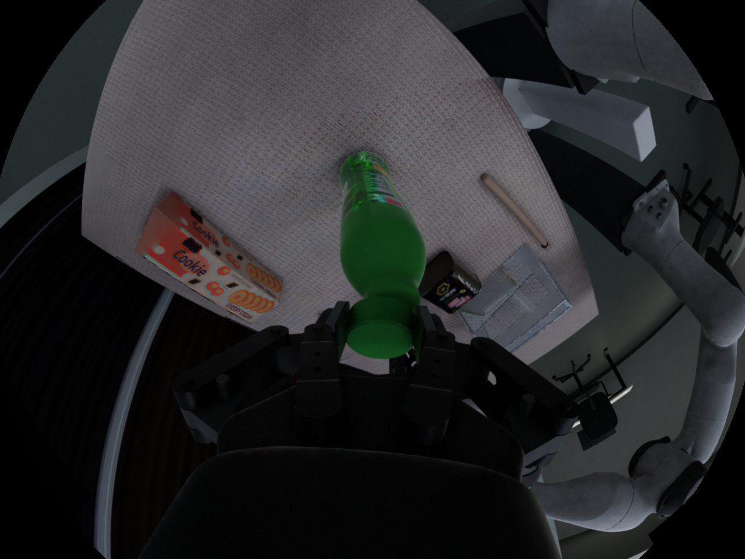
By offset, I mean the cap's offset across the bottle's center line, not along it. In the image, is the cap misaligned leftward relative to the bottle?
Yes
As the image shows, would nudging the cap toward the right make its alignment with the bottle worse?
No
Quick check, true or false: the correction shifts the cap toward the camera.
True
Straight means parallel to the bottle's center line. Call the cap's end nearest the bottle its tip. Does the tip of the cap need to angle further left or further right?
Further left
